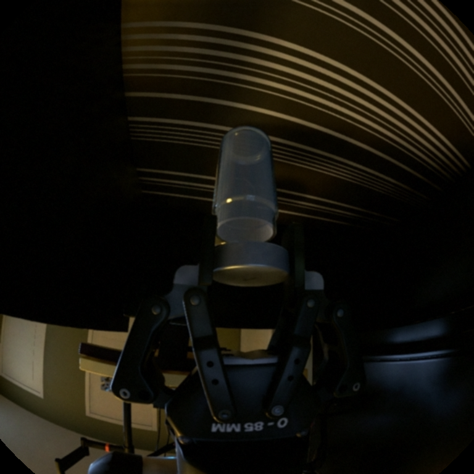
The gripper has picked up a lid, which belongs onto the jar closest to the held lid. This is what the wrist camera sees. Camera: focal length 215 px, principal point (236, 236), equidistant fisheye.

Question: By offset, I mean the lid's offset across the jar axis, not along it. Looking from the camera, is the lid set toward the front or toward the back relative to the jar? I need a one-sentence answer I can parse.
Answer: It is set toward the front.

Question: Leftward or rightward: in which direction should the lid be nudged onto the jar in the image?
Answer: Leftward

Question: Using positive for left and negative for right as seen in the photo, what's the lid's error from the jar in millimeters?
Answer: -3.1 mm
